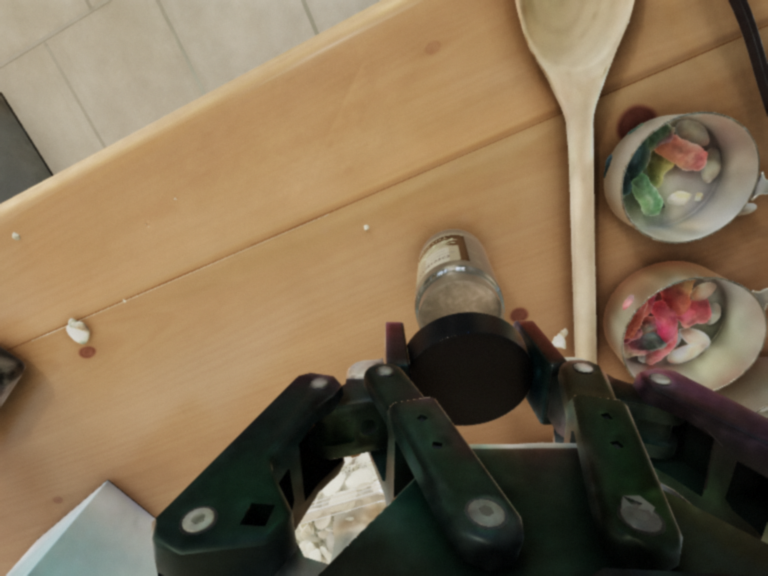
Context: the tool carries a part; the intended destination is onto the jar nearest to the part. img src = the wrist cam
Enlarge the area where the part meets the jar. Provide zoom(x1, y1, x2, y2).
zoom(360, 240, 580, 460)
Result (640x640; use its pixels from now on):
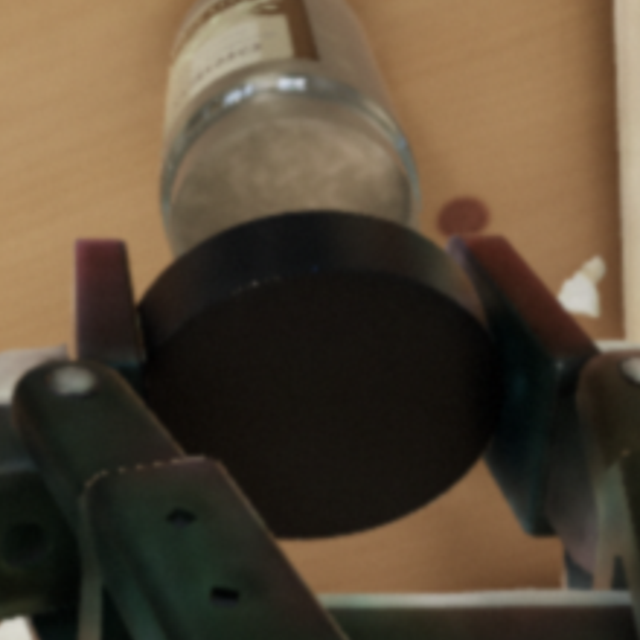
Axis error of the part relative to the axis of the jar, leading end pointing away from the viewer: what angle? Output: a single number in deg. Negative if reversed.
-14
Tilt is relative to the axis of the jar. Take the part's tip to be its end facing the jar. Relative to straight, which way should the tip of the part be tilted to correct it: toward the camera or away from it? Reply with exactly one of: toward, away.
away
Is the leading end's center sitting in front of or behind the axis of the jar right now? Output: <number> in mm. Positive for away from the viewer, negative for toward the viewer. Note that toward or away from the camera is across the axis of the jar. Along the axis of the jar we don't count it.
1.1
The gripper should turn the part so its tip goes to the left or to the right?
So the tip goes to the right.
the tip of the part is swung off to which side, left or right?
left
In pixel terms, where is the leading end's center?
(301, 352)
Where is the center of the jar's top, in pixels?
(293, 235)
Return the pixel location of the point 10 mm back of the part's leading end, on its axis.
(314, 412)
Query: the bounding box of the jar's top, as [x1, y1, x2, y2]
[169, 118, 420, 344]
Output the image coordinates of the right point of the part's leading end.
(483, 325)
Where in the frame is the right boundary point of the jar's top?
(421, 219)
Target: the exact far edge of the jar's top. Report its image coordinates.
(308, 344)
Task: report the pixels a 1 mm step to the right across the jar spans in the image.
7.1
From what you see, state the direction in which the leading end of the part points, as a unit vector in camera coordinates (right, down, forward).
[0.00, -0.55, 0.84]
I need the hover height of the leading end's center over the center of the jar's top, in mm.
31.5
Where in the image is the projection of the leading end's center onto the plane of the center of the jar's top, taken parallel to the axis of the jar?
(287, 242)
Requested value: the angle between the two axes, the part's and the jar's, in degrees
14
